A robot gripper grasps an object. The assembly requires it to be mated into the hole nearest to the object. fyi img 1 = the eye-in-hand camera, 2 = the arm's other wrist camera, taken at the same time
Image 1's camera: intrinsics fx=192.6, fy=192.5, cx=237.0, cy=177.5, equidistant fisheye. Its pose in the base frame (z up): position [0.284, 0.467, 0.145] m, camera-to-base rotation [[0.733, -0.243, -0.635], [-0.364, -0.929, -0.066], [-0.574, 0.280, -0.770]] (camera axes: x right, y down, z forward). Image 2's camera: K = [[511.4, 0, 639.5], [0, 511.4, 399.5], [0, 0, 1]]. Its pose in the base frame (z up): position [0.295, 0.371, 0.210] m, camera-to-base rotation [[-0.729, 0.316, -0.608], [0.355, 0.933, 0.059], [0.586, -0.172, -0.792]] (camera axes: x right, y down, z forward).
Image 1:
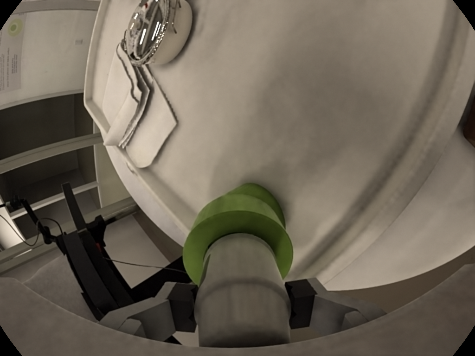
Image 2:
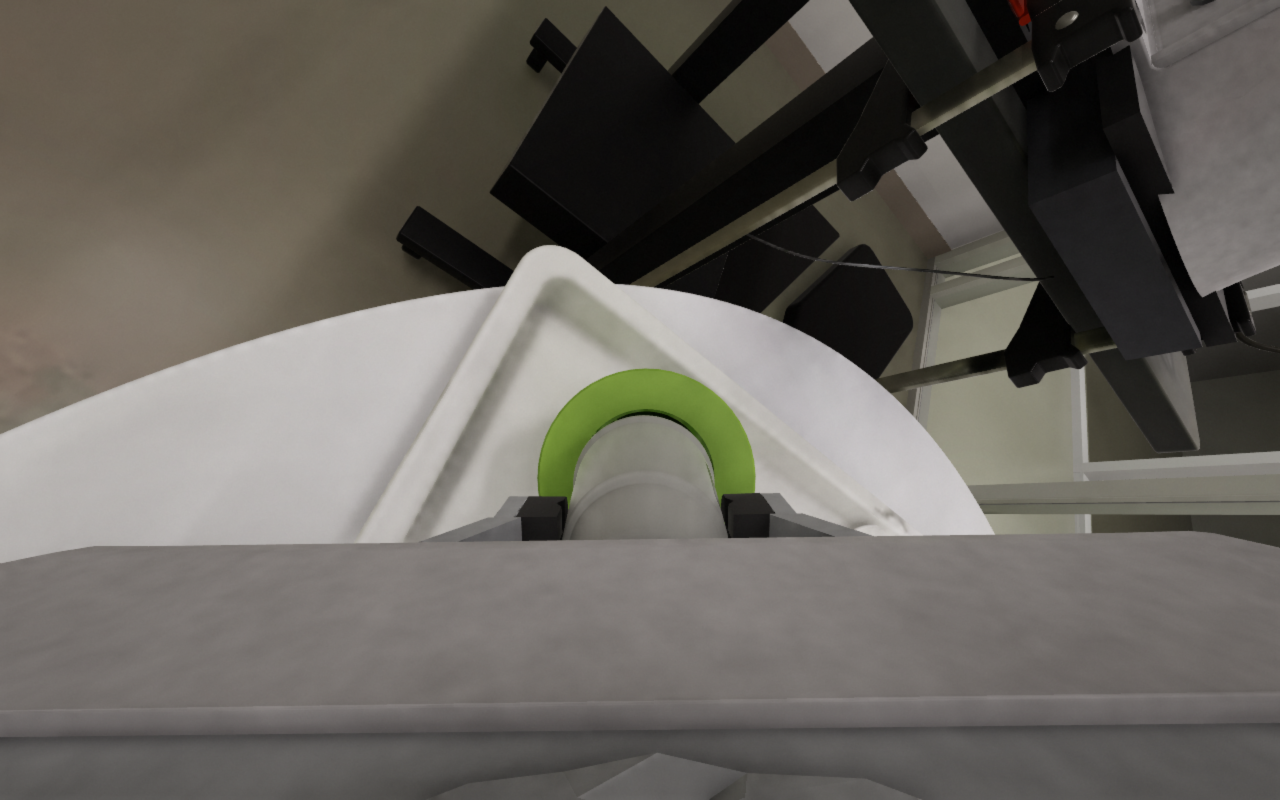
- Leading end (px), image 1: (239,267)
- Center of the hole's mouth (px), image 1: (238,262)
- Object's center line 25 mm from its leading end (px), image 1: (241,286)
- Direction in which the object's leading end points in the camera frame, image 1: [-0.01, 0.03, 1.00]
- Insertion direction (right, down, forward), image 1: [-0.02, -0.18, 0.98]
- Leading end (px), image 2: (643,483)
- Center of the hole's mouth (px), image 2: (646,477)
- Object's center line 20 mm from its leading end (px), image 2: (644,505)
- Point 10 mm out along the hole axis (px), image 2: (646,480)
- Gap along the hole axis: 7 mm
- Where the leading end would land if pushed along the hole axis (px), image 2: (643,481)
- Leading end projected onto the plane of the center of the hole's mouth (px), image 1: (239,261)
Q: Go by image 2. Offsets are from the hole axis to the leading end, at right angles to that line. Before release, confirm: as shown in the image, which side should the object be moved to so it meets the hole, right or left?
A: Right
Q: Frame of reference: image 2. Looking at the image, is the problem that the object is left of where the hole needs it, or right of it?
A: It's left of it.
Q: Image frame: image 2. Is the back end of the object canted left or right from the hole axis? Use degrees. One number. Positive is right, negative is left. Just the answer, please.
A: 1
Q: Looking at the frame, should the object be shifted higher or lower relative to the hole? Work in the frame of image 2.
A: Higher
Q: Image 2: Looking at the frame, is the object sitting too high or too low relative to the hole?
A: Too low
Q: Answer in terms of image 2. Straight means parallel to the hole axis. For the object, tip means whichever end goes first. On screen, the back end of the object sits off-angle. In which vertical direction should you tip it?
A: Up
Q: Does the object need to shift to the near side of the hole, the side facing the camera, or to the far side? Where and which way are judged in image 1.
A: far
